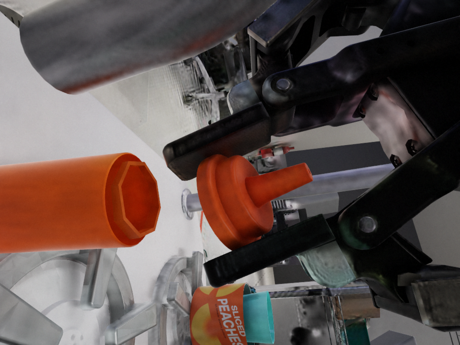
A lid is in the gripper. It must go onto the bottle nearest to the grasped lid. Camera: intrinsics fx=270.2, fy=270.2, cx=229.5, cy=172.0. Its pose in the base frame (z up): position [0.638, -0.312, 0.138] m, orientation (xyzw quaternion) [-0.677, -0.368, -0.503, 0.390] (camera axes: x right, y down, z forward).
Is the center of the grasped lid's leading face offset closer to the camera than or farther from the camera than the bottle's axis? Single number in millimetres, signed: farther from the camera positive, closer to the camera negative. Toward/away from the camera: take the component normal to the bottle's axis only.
1.0
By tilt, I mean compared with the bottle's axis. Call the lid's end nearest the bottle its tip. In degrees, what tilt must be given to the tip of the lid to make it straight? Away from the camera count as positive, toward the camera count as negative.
-14°
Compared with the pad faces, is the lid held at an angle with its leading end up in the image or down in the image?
Up
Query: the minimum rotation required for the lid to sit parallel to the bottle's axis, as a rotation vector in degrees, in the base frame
[-4, 20, 0]
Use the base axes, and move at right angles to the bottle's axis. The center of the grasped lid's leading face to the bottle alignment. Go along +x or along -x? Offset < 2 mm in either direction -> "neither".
-x
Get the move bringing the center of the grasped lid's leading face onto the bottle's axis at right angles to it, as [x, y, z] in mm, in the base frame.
[-6.2, 2.3, 0.0]
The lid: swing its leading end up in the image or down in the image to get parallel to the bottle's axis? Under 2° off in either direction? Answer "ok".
Up
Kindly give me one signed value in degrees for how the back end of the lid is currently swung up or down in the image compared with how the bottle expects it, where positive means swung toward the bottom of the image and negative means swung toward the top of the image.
-16°
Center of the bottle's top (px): (142, 198)
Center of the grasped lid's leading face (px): (225, 204)
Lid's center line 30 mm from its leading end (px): (304, 167)
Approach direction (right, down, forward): [-0.97, 0.16, 0.19]
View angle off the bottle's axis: 61°
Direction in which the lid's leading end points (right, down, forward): [-0.82, 0.43, 0.38]
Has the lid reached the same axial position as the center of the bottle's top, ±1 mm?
No
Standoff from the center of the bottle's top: 30.9 mm
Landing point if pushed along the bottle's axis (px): (146, 215)
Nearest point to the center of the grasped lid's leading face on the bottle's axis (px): (222, 185)
